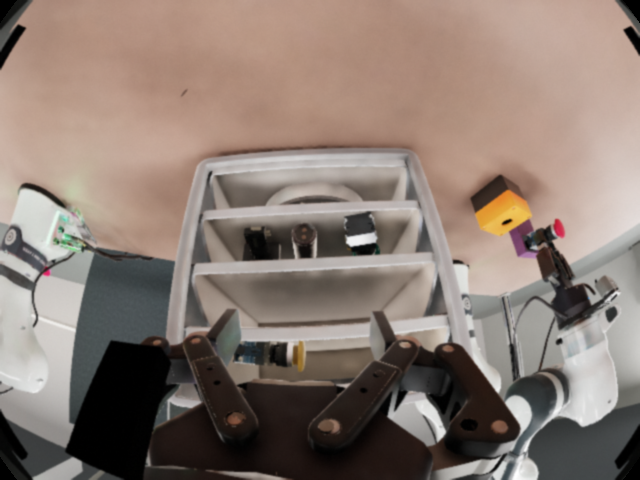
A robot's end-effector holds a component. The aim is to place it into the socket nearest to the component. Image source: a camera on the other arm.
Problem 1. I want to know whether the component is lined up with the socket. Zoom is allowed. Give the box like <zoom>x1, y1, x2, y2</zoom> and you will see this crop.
<zoom>490, 200, 590, 300</zoom>
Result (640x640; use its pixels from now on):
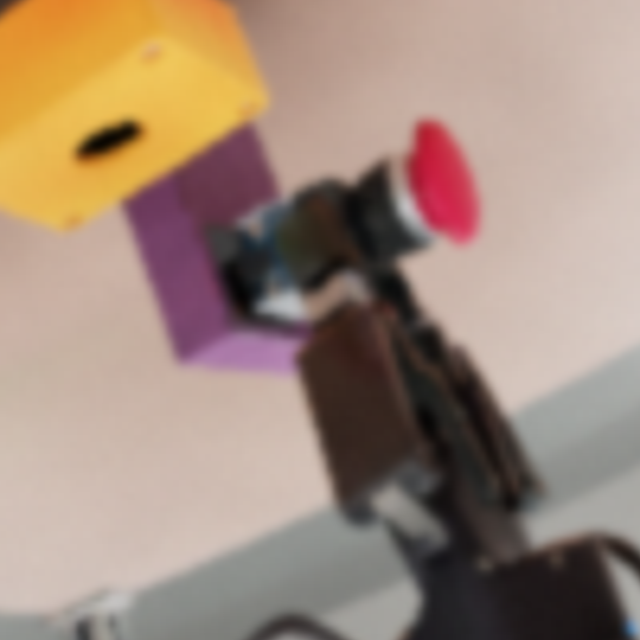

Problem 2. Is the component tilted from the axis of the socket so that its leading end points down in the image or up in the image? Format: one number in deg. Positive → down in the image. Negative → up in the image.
-6

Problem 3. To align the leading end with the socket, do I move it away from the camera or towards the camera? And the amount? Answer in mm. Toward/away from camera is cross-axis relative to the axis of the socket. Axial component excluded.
Hard to tell from this view: somewhere between 20.0 mm towards and 2.0 mm away. A closer look or another angle would help.

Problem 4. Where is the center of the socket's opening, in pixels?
[250, 276]

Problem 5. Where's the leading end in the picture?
[260, 275]

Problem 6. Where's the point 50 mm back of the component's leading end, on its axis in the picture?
[383, 214]

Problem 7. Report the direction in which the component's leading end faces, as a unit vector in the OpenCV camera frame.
[-0.28, 0.37, 0.89]

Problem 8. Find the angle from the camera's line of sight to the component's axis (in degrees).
65 deg

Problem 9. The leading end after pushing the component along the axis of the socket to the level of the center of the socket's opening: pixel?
[256, 277]
